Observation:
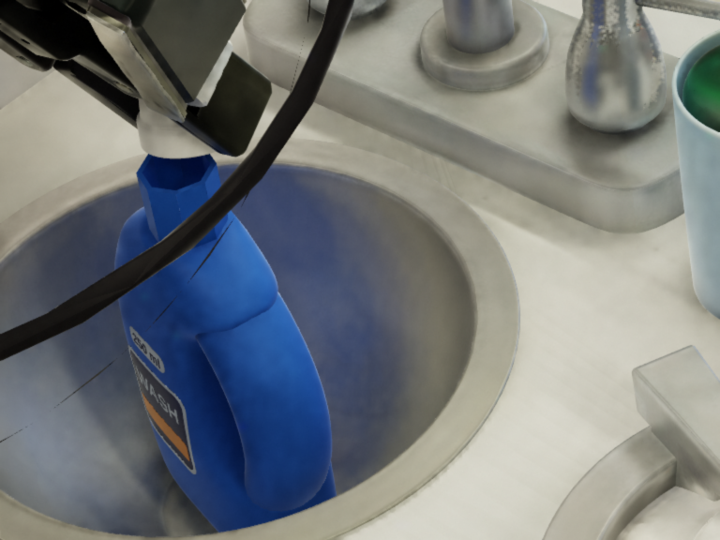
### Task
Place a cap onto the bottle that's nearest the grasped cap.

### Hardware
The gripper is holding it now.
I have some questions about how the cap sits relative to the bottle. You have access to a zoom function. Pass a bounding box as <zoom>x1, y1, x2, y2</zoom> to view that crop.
<zoom>70, 80, 290, 300</zoom>
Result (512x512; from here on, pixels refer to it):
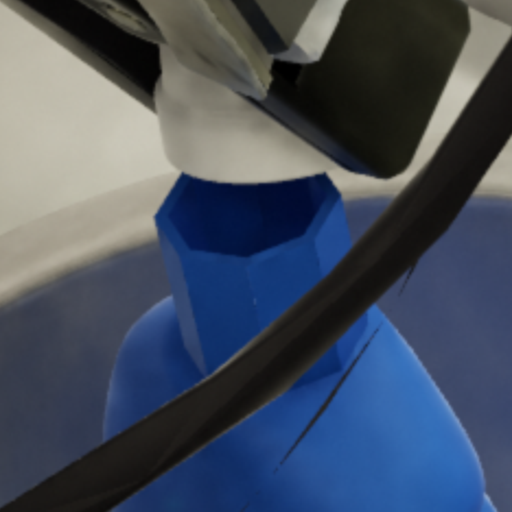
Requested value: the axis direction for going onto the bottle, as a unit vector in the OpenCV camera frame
[0.13, 0.73, 0.67]
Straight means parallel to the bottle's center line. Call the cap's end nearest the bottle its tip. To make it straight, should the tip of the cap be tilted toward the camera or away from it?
The tip should be tilted 15° away from the camera.
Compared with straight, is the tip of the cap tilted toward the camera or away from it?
The tip is tilted 15° toward the camera.
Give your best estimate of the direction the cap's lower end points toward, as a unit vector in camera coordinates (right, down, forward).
[0.11, 0.89, 0.44]
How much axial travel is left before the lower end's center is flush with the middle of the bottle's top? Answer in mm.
3.9 mm
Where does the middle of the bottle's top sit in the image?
(247, 205)
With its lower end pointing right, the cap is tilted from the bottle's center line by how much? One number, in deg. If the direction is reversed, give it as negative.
-4
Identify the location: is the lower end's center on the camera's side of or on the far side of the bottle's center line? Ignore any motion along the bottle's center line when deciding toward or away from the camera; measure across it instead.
Far side
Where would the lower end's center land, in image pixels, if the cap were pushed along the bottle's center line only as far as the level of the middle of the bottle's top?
(287, 163)
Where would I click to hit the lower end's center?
(280, 136)
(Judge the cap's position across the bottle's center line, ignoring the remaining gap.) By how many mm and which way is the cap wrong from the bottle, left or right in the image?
5.2 mm right
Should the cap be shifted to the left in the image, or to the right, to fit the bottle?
It should be shifted to the left.
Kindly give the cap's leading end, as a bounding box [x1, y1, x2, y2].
[163, 88, 398, 185]
